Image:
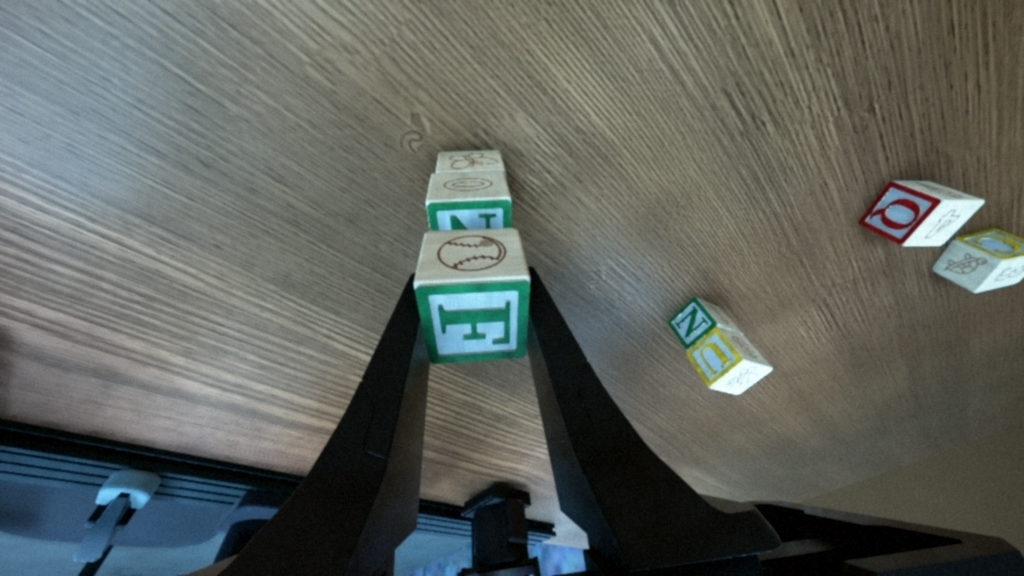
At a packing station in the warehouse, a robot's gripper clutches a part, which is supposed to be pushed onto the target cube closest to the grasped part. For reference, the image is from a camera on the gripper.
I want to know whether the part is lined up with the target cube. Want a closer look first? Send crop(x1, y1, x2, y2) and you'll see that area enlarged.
crop(390, 140, 590, 340)
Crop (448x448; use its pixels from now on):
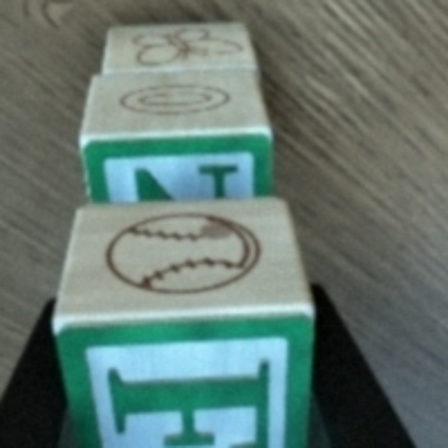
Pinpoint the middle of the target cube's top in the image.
(183, 221)
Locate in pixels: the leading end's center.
(188, 283)
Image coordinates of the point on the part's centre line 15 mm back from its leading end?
(190, 343)
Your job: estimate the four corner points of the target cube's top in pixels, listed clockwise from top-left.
(80, 142), (271, 133), (270, 287), (106, 298)
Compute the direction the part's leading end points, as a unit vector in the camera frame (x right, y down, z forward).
[-0.10, -0.60, 0.79]
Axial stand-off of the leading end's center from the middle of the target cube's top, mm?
13 mm
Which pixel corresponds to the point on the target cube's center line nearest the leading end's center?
(185, 263)
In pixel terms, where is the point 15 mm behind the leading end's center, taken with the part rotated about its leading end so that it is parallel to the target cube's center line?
(192, 345)
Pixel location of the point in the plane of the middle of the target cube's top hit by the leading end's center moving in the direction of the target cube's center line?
(186, 240)
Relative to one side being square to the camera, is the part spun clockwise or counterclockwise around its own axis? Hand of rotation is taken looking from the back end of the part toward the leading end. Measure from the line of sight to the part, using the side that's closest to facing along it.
Counterclockwise
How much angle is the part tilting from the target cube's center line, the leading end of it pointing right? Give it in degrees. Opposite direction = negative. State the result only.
1
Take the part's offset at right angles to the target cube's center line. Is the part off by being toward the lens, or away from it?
Away from the lens, 4 mm.
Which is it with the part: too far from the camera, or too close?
Too far from the camera, 4 mm.
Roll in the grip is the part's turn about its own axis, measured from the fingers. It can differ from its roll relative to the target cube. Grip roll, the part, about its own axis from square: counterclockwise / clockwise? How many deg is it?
1° clockwise
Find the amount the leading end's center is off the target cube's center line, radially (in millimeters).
4
